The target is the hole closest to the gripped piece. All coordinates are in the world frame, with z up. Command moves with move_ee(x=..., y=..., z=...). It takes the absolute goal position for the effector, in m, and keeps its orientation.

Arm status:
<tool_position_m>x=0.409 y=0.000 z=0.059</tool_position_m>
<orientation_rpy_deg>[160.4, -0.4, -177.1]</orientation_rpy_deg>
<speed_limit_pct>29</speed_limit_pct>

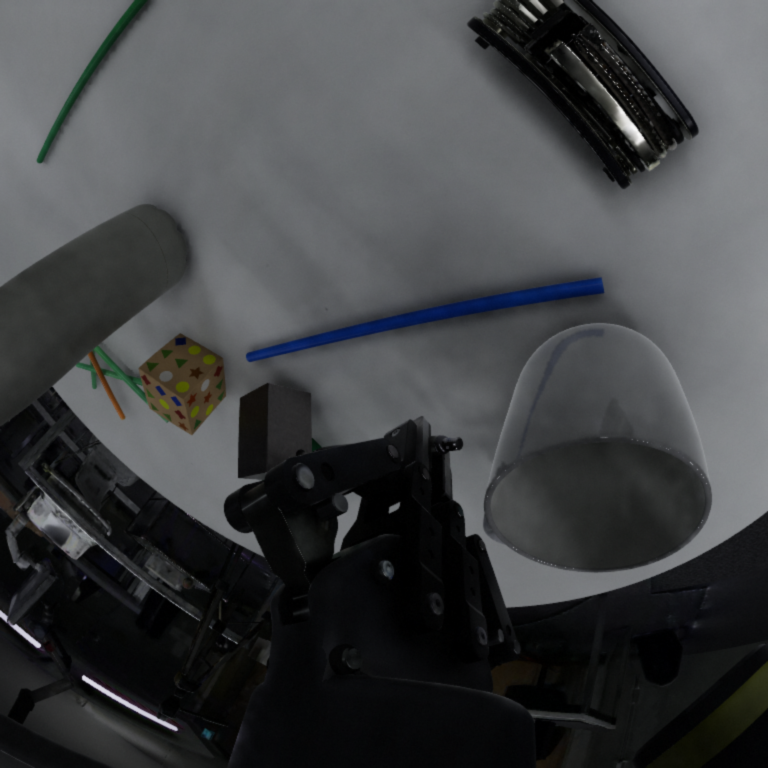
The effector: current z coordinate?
0.059
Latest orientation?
[160.4, -0.4, -177.1]
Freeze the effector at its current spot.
move_ee(x=0.409, y=0.000, z=0.059)
